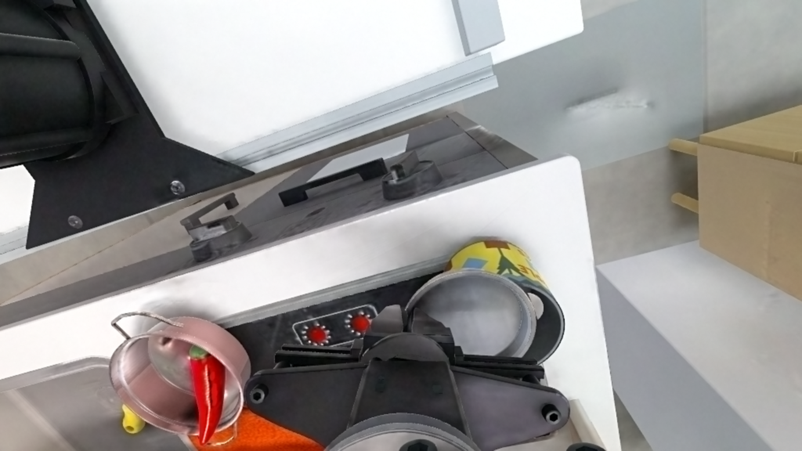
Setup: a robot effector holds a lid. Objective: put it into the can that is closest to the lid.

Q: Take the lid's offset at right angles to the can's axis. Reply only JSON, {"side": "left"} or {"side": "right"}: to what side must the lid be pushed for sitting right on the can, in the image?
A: {"side": "right"}
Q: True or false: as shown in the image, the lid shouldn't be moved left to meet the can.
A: True
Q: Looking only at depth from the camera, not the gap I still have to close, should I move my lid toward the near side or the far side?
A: Toward the far side.
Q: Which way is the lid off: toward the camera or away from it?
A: Toward the camera, 21.5 mm.
